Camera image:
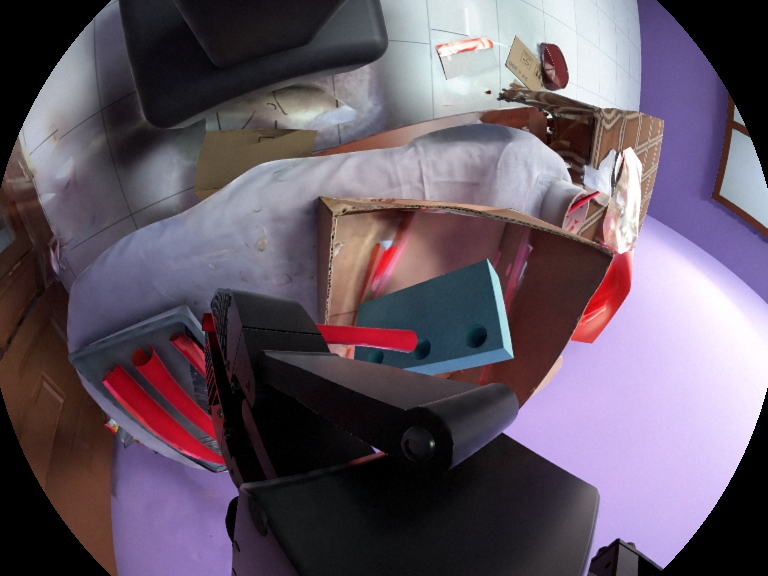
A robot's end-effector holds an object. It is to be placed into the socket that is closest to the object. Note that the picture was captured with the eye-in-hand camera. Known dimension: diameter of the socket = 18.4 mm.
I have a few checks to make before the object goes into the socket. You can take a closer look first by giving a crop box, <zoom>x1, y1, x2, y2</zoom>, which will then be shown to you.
<zoom>340, 250, 460, 370</zoom>
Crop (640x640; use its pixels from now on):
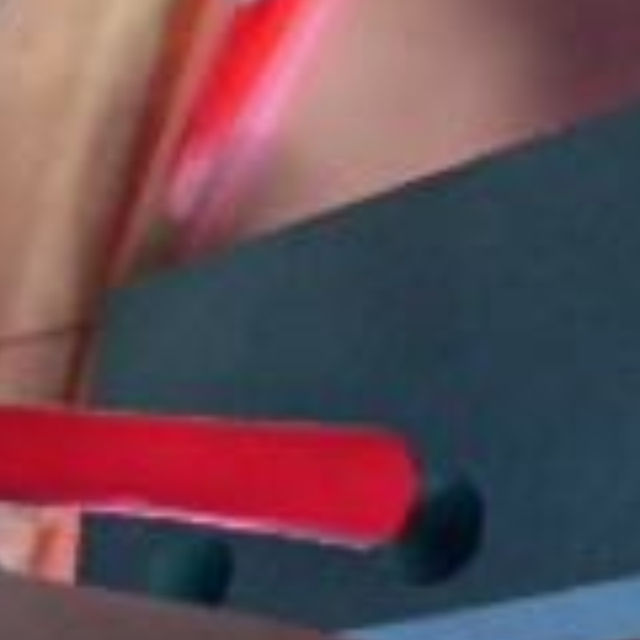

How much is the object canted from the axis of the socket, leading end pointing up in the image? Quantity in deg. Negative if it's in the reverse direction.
17.6

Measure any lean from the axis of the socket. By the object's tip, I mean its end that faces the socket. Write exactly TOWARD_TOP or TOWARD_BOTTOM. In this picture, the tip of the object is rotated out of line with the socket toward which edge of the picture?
TOWARD_TOP

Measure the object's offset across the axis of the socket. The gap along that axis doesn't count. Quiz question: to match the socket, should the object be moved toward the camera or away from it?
Away from it

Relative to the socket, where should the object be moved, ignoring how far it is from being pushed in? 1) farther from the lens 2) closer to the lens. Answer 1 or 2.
1

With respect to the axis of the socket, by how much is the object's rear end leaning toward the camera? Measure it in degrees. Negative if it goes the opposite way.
-4.3

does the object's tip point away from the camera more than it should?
no

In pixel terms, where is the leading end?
[368, 487]

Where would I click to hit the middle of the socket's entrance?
[430, 526]

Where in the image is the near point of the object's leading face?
[409, 510]

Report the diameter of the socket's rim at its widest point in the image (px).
124 px

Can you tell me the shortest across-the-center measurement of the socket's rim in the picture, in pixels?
100 px

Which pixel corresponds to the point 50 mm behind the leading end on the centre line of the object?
[59, 467]

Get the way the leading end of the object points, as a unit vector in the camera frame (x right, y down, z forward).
[0.76, 0.17, 0.62]

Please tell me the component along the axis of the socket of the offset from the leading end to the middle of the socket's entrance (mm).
20.4 mm

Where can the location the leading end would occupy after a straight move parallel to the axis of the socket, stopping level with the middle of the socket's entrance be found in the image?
[442, 527]
